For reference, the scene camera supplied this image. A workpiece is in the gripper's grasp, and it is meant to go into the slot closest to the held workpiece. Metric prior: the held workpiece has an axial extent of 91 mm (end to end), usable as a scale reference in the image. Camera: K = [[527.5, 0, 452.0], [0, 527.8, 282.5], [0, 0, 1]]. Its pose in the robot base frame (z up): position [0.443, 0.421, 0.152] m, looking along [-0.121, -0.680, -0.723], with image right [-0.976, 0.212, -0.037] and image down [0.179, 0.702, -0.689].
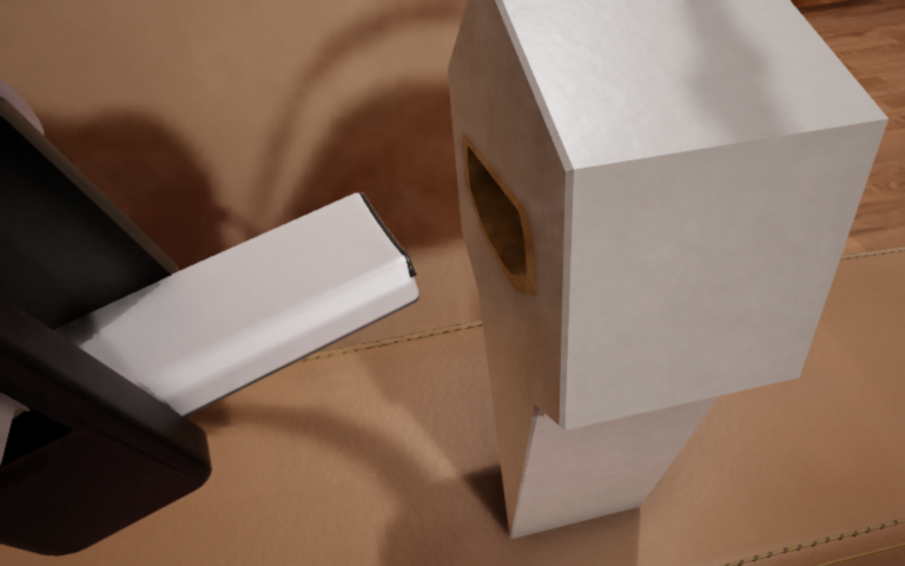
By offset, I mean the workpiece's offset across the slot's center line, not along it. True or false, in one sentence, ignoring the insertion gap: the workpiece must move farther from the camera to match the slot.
True, it must move farther from the camera.
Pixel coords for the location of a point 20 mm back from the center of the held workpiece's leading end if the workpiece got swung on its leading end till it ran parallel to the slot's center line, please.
(262,261)
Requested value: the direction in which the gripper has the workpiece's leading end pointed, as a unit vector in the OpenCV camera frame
[0.88, -0.44, 0.16]
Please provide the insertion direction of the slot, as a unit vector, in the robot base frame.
[-1.00, 0.00, 0.00]
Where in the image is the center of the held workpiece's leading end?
(392,239)
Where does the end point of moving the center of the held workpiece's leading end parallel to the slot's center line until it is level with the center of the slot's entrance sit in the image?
(498,221)
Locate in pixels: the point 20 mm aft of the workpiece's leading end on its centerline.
(273,296)
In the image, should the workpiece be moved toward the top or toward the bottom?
Top
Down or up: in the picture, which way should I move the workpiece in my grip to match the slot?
up
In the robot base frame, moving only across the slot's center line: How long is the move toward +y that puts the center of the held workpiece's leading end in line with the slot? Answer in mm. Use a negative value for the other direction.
-3.2
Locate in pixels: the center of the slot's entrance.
(492,213)
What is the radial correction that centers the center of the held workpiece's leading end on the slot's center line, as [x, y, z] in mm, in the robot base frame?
[0.0, -3.2, -0.8]
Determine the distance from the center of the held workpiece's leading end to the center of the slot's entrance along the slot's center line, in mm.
17.1
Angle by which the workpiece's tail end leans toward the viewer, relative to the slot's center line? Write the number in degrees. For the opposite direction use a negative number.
4
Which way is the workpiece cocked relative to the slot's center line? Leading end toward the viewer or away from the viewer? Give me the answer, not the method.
Away
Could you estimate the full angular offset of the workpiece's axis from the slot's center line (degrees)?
16
